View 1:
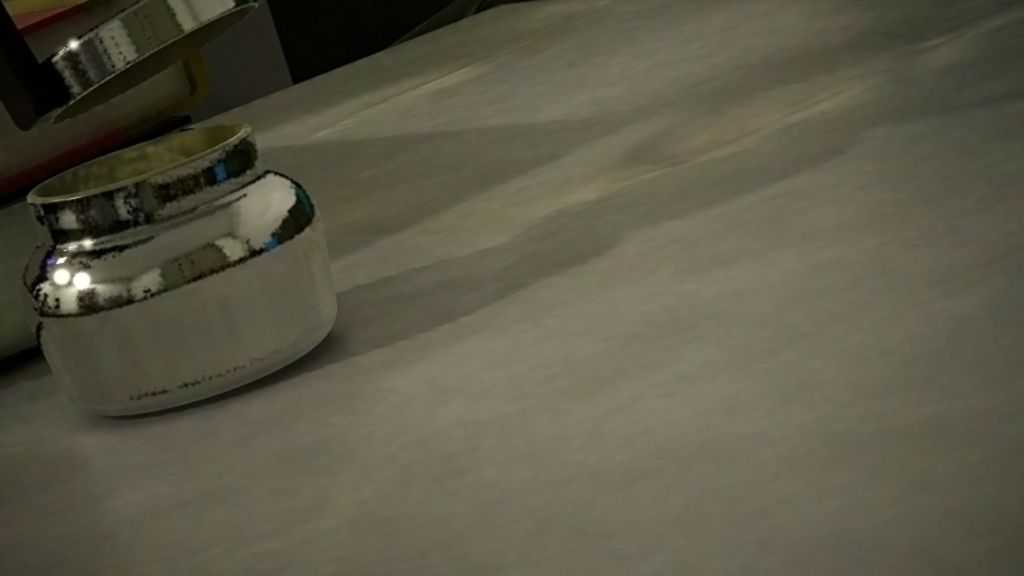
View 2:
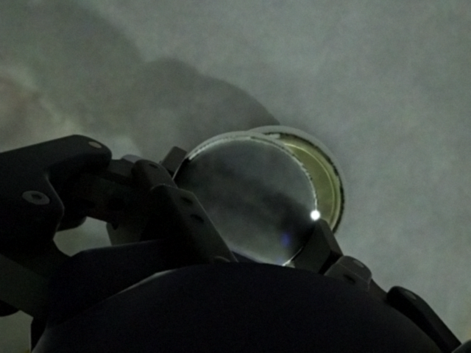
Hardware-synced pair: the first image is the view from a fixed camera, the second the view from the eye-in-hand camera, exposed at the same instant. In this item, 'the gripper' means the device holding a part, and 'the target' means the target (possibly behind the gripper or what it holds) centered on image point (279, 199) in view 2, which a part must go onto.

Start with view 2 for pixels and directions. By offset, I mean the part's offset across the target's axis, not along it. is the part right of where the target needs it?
no
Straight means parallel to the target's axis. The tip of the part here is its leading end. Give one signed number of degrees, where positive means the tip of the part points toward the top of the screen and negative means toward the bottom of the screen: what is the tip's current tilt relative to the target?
16.5
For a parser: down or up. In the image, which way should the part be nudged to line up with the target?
up
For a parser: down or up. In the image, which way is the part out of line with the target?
down
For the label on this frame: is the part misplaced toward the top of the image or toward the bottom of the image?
Bottom
